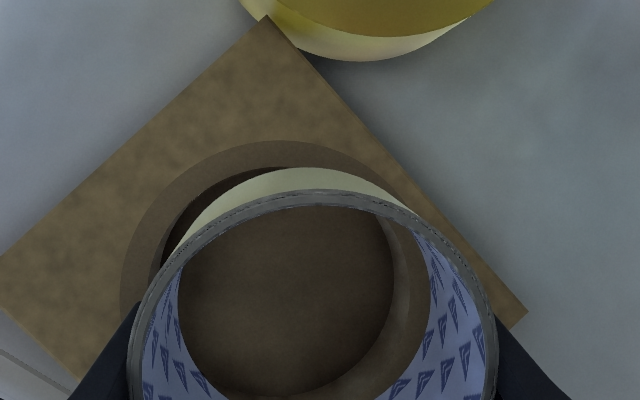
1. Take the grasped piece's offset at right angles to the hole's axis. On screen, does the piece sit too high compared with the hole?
Yes
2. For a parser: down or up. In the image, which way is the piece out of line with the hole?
up
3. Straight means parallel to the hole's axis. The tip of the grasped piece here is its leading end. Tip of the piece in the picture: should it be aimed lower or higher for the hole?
lower
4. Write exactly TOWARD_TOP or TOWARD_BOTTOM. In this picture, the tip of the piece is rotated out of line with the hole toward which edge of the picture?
TOWARD_TOP
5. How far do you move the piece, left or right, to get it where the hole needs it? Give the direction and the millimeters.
6.7 mm left
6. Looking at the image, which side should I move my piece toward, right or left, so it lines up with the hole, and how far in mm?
Left, 6.7 mm
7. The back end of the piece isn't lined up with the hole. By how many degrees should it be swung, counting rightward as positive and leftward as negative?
+2°
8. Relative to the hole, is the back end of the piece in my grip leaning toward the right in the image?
No
